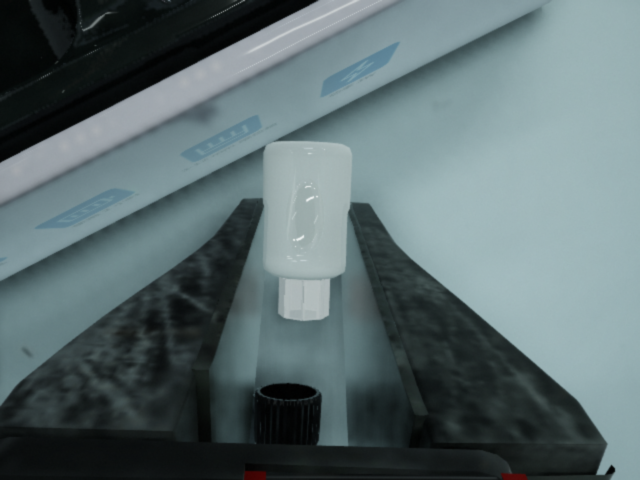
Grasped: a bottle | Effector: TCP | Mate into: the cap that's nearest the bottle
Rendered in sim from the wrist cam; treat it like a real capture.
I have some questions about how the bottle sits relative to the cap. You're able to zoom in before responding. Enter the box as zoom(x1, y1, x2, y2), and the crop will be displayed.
zoom(140, 110, 460, 430)
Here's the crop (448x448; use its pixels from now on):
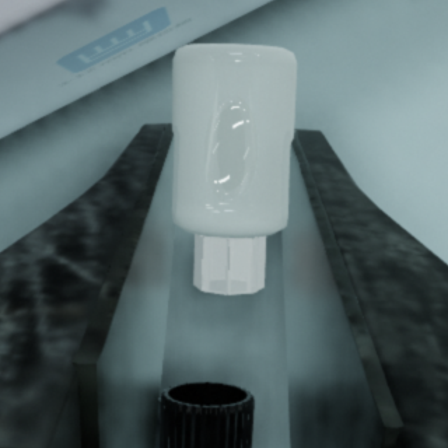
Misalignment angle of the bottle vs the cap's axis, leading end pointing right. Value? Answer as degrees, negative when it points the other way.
+1
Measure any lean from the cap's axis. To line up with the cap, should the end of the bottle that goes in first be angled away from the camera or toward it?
toward
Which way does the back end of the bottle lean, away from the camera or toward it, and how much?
Toward the camera, 6 degrees.
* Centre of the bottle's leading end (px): (229, 285)
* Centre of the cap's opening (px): (207, 393)
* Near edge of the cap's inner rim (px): (206, 405)
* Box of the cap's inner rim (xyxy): [168, 383, 247, 405]
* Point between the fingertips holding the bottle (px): (230, 200)
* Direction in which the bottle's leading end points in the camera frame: [-0.03, 0.99, 0.11]
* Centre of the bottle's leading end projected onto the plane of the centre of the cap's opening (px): (224, 394)
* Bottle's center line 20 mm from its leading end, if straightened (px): (233, 170)
